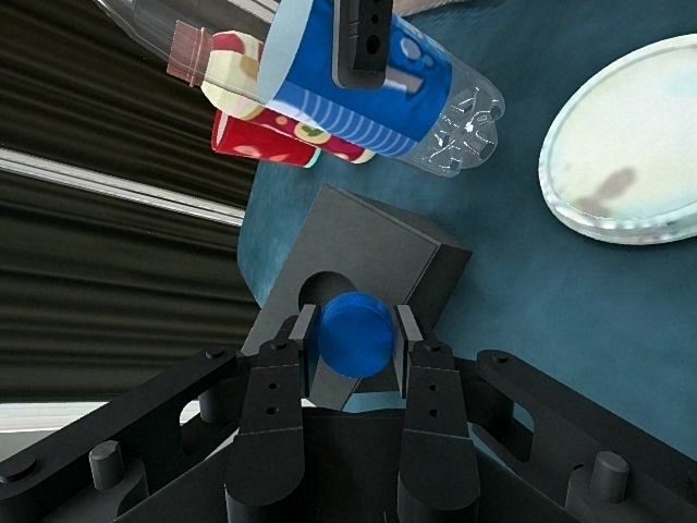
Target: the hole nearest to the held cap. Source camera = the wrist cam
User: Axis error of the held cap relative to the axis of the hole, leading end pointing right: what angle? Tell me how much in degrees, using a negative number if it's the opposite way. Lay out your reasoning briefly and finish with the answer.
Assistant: Leading end at [356, 326]
10 mm back along its center line: [356, 336]
If it were straight, that would be at [349, 332]
The difference has a component of 6.3 px right
At about 2.33 px/mm, that's 6.3 / 2.33 = 2.7 mm
Its back end leans asin(2.7 / 10) = 16° that way, so its leading end points left
Answer: -16
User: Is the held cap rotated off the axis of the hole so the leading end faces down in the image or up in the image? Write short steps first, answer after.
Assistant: Leading end at [356, 326]
10 mm back along its center line: [356, 336]
If it were straight, that would be at [349, 332]
The difference has a component of 3.8 px down in the image
At about 2.37 px/mm, that's 3.8 / 2.37 = 1.6 mm
Its back end leans asin(1.6 / 10) = 9° that way, so its leading end points up in the image
Answer: Up
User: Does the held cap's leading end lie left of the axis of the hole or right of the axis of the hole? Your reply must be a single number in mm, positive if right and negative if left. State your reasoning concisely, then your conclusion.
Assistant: Leading end at [356, 326], hole at [328, 304]
Gap along the axis ≈ 20.4 mm
Pushed straight in, it lands at [367, 316]
Its miss has a component of 38.8 px right
Scale that way ≈ 1.9 px/mm
Offset = 38.8 / 1.9 = 20.4 mm
Answer: +20.4
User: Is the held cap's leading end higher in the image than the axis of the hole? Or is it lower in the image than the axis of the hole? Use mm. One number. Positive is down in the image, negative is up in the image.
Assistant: +4.6
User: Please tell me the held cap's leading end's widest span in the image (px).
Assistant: 74 px
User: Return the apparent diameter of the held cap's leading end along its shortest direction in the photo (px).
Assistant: 68 px
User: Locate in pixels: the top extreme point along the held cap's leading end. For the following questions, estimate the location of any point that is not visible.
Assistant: [356, 291]
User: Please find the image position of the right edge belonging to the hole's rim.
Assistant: [361, 306]
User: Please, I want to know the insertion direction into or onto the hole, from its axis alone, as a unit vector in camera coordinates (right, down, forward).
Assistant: [0.30, -0.08, 0.95]
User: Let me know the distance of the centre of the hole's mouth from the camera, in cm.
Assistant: 18.2 cm
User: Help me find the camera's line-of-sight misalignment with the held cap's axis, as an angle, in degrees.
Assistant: 24 deg
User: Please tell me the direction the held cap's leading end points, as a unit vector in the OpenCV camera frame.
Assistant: [0.02, -0.24, 0.97]
